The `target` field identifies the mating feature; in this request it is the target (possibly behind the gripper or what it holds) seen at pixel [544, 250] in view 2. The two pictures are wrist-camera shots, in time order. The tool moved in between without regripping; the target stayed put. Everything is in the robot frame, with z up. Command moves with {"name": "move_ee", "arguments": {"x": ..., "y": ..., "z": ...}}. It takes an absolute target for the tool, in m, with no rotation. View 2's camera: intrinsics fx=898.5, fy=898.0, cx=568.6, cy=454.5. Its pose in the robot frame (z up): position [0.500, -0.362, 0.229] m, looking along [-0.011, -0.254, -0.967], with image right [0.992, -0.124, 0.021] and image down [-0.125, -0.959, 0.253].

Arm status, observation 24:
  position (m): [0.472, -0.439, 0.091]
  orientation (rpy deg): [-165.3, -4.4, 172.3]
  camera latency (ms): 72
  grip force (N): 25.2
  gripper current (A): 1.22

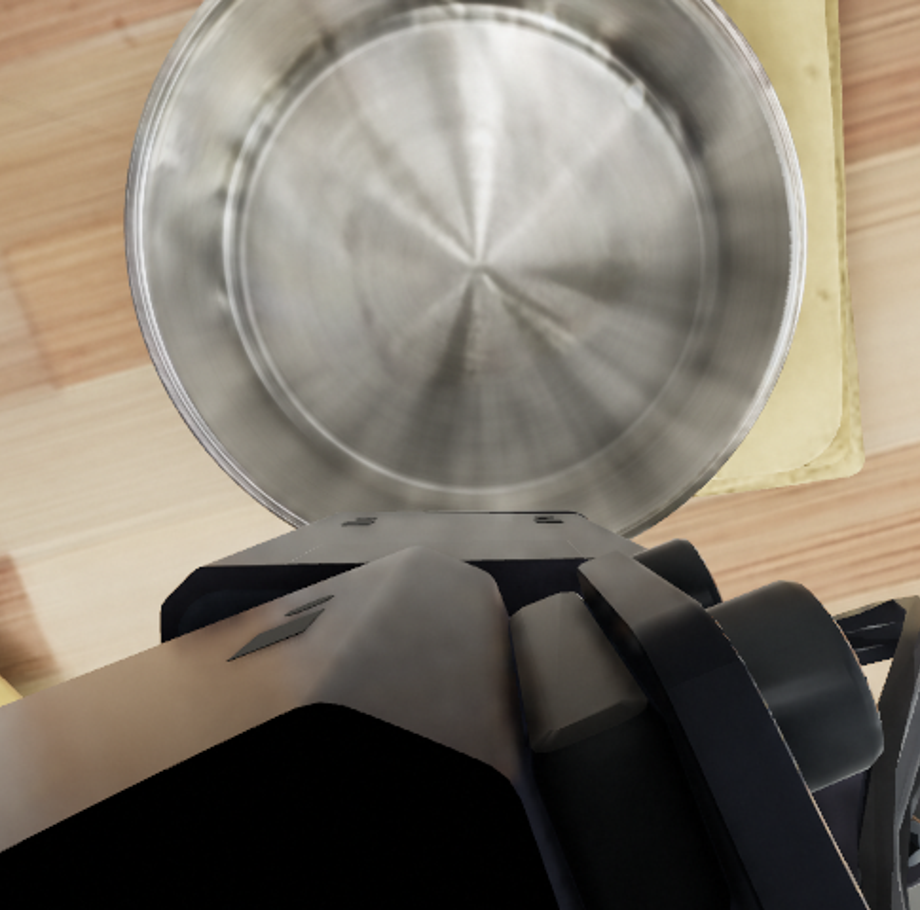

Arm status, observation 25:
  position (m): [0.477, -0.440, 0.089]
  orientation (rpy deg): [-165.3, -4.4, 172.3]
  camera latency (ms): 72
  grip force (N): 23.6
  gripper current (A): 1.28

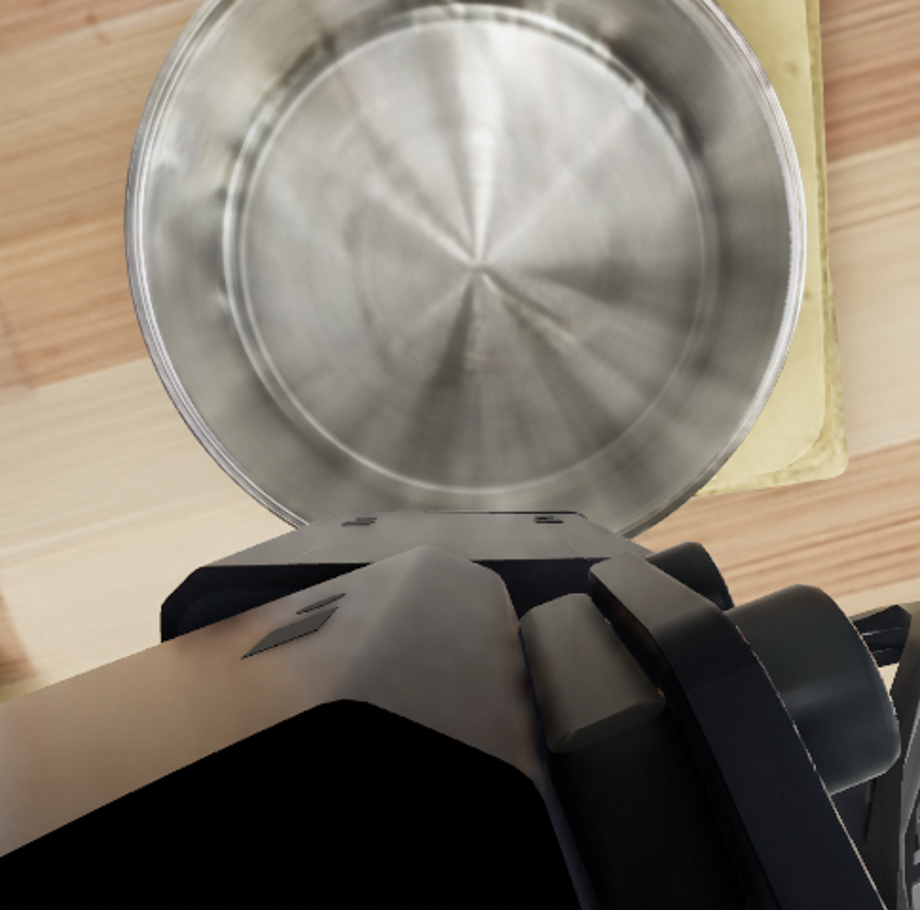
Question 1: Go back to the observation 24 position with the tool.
{"name": "move_ee", "arguments": {"x": 0.472, "y": -0.439, "z": 0.091}}
